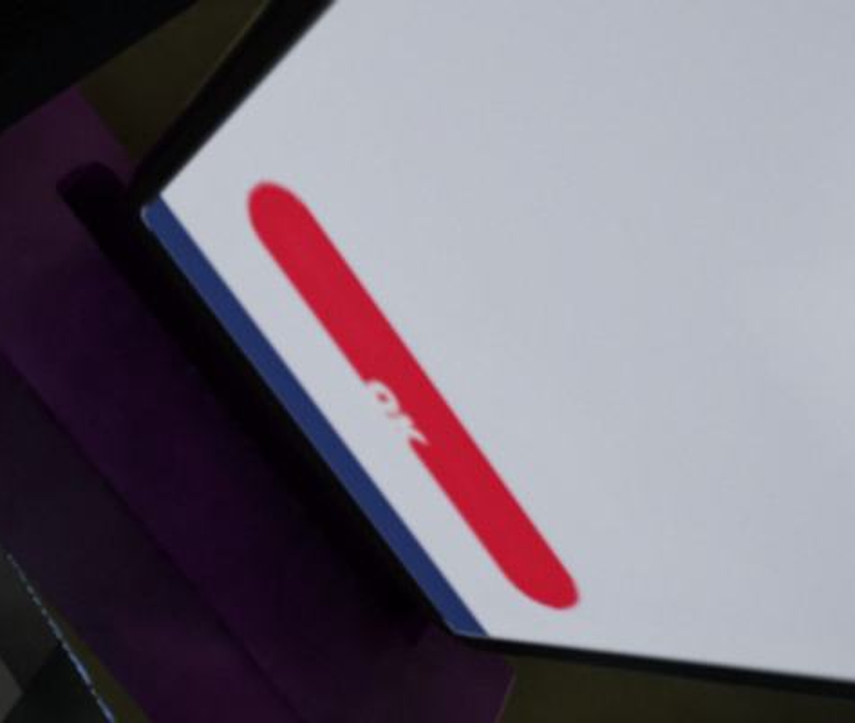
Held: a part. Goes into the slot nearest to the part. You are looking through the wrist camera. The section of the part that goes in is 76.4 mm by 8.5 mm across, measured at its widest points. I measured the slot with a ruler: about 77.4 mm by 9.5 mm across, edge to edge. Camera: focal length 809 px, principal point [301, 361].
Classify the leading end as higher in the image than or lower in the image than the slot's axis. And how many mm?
Lower, 3.4 mm
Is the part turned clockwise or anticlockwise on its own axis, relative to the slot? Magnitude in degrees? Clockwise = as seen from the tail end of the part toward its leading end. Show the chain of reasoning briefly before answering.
Across its leading end, its midline runs from [149, 217] to [442, 606]
Matched to the slot, that would run from [147, 217] to [443, 605]
So it's rolled about 0°
So: 0°
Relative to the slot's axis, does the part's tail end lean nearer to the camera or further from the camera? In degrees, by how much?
Nearer, 14°
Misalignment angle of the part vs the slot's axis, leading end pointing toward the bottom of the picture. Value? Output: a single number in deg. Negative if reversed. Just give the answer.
-4
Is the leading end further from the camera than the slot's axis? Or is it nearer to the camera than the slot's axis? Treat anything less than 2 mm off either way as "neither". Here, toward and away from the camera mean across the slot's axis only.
Further
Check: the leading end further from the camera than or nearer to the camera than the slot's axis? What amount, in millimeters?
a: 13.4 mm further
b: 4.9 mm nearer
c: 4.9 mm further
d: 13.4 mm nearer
c
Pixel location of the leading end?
[302, 420]
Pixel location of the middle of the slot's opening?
[261, 411]
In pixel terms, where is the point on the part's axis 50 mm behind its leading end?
[601, 332]
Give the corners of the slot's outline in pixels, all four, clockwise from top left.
[48, 180], [101, 154], [440, 603], [414, 654]
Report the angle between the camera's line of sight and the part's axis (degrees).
31°
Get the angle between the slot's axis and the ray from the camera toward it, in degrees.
42°
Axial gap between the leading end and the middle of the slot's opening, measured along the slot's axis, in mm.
1.2 mm
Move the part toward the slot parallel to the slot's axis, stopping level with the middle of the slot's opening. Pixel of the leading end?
[296, 423]
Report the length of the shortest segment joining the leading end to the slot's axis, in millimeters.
6.0 mm
